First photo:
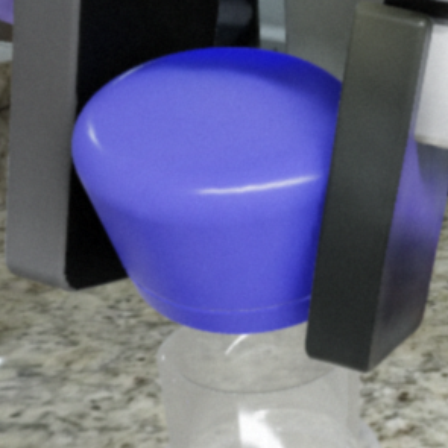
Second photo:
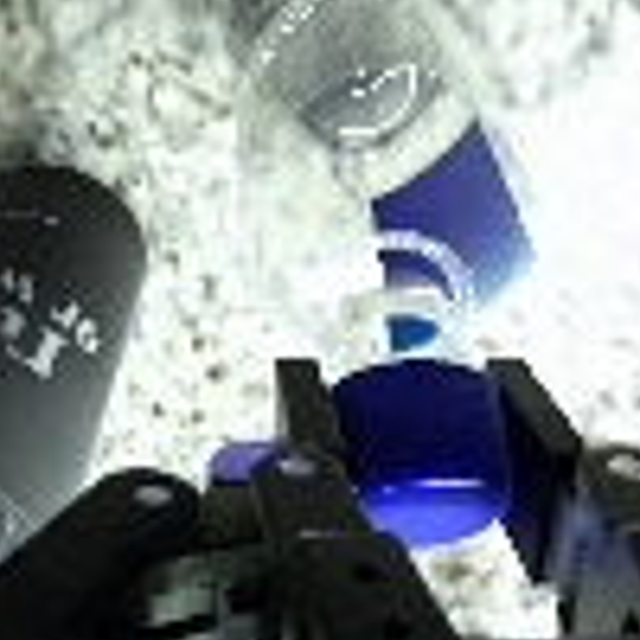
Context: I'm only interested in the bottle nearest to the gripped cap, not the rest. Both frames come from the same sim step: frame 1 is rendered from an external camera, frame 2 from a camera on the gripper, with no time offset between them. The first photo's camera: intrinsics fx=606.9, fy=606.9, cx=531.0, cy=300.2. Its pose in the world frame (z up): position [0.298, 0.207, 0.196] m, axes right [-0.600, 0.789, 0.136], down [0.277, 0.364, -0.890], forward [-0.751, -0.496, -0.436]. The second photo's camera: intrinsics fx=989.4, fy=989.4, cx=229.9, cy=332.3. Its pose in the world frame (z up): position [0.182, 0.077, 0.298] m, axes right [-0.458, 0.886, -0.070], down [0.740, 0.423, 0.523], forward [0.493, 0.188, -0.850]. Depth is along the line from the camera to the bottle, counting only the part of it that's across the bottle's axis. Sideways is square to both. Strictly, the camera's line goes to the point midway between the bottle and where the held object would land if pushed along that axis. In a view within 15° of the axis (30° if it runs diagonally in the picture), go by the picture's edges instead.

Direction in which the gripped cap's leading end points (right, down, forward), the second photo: [-0.01, -0.82, 0.57]
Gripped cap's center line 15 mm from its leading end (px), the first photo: (233, 145)
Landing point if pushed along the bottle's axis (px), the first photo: (268, 338)
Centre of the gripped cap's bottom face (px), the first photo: (262, 241)
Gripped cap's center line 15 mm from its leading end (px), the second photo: (414, 490)

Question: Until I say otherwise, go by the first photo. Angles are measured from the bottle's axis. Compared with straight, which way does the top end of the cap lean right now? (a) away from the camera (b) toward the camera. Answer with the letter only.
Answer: b
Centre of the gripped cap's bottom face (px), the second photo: (404, 407)

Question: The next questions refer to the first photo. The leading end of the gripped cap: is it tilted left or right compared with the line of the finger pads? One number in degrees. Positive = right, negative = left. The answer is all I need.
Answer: 0

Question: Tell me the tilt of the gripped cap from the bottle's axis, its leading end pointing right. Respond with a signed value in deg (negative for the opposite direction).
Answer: 9

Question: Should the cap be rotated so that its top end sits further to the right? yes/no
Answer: yes
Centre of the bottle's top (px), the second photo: (399, 367)
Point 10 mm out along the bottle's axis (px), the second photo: (403, 399)

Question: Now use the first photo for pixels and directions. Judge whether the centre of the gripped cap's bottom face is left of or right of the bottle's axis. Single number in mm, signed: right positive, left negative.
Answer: 1

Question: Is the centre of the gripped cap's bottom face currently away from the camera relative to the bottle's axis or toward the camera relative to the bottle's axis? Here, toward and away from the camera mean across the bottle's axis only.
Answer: Away
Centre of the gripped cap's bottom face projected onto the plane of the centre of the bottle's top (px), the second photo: (397, 359)
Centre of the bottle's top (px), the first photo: (264, 345)

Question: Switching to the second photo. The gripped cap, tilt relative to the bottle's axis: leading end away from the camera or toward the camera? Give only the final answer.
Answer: Toward

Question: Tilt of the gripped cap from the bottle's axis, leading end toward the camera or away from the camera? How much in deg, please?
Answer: Toward, 24°
